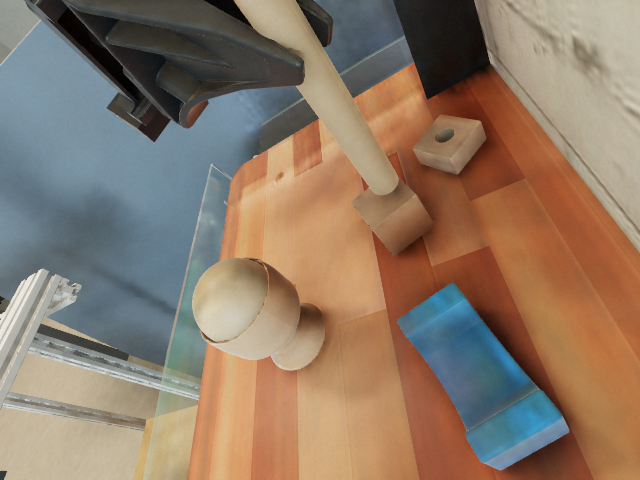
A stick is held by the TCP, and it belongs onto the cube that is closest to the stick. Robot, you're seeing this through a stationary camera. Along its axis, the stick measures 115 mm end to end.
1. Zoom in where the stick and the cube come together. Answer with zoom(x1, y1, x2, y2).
zoom(310, 90, 500, 280)
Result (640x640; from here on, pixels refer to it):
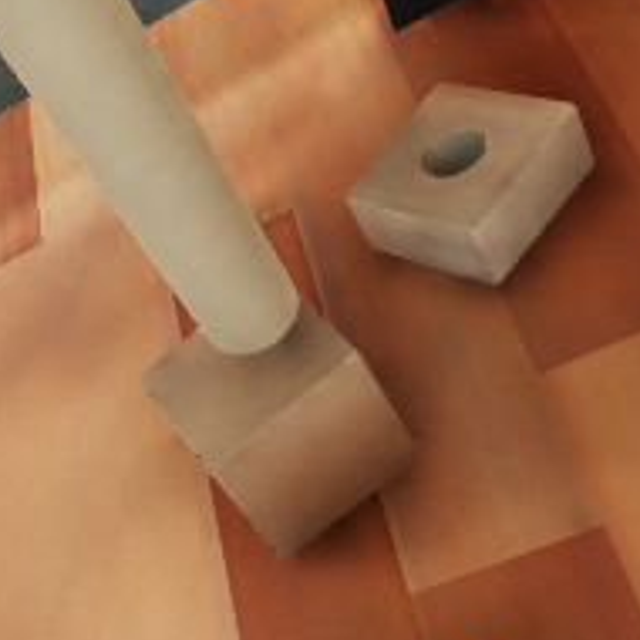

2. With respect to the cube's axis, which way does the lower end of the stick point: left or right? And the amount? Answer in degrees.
Left, 1°

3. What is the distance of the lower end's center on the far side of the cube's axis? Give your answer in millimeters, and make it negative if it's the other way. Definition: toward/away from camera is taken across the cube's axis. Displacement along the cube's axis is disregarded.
0.1

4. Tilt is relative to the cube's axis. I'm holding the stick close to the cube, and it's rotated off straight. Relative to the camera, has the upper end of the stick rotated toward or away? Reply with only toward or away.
toward

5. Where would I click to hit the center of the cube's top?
(240,365)

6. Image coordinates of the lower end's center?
(251,313)

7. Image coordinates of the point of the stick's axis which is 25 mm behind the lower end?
(193,219)

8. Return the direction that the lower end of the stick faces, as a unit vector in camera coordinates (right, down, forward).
[0.47, 0.40, 0.79]

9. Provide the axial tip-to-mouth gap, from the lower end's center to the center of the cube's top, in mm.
7.9 mm

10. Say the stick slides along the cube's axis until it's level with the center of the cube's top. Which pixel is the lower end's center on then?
(271,343)

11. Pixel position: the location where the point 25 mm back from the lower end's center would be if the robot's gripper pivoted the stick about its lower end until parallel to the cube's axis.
(179,206)
